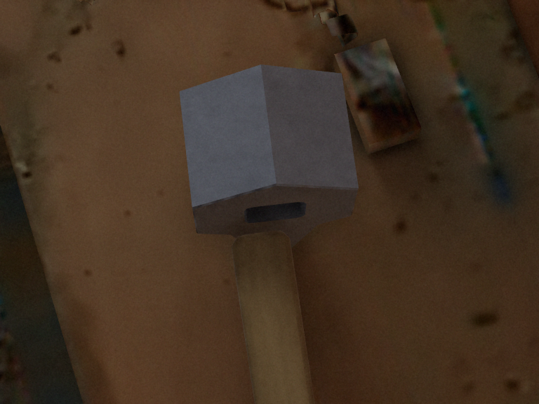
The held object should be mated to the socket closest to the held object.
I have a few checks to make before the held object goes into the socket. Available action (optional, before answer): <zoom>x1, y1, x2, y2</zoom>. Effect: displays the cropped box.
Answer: <zoom>130, 124, 410, 404</zoom>
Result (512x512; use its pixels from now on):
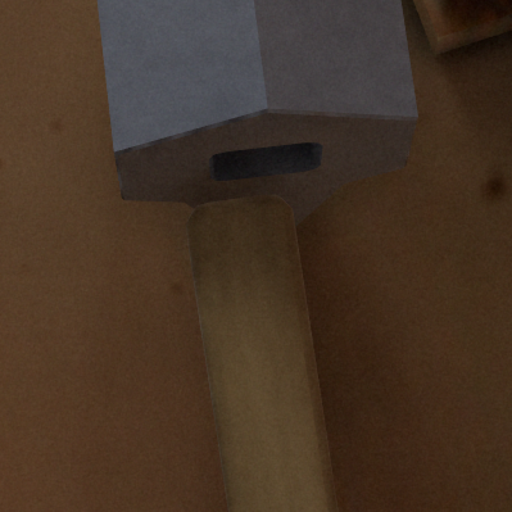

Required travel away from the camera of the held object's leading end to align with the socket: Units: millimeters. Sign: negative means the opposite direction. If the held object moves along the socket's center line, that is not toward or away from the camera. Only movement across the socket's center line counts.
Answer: -0.4

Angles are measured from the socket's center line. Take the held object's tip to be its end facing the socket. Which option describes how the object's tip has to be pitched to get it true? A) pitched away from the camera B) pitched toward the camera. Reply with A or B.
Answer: B

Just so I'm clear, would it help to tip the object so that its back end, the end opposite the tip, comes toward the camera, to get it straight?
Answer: No

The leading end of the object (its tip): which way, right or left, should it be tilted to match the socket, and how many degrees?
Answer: Right, 2°

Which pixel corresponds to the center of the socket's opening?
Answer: [265, 161]

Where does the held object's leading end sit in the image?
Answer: [237, 213]

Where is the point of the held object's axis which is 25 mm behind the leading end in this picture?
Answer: [257, 342]

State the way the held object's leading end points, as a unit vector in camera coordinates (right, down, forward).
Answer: [-0.14, -0.91, 0.39]

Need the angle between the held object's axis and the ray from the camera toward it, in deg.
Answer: 69

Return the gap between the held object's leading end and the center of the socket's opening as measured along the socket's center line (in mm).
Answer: 8.9

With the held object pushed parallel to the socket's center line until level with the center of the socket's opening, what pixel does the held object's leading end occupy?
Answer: [231, 166]
